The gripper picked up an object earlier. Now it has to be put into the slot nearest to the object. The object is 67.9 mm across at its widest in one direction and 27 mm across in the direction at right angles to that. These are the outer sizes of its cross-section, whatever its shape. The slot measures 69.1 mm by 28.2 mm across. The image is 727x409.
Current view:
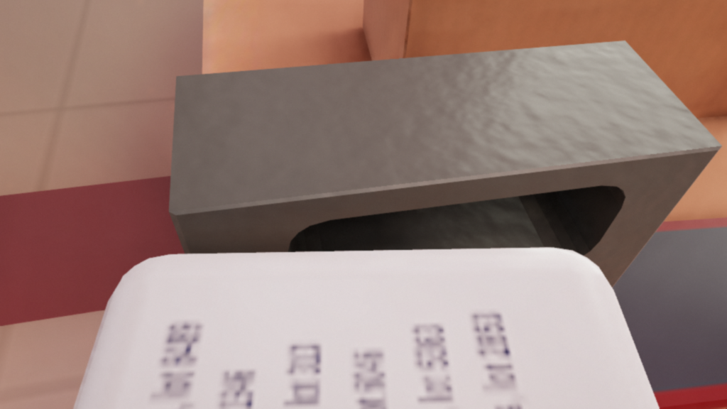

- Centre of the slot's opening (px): (458, 246)

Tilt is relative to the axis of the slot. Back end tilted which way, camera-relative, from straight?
Toward the camera.

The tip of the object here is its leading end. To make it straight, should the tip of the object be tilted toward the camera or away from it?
The tip should be tilted 2° toward the camera.

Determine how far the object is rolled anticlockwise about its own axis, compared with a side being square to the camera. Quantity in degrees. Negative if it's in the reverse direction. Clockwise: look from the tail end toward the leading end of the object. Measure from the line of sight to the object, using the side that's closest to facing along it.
-1
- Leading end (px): (362, 279)

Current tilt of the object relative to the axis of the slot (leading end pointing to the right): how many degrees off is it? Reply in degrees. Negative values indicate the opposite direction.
9

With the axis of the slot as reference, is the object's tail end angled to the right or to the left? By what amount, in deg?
Left, 9°
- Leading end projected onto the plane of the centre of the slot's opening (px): (345, 206)
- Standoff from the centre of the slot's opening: 15.1 mm

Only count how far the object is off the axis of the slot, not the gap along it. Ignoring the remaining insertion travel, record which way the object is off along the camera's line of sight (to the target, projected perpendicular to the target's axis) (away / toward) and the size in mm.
Toward, 23.5 mm

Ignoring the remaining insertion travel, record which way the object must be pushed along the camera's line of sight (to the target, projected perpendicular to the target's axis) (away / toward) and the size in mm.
Away, 23.5 mm

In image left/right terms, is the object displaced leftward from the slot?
Yes

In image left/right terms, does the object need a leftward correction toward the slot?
No

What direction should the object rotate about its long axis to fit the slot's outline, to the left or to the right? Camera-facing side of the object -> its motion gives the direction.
Right

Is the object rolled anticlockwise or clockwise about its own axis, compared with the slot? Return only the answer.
Anticlockwise
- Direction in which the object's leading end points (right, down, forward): [-0.03, -0.77, 0.64]
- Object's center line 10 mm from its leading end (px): (363, 340)
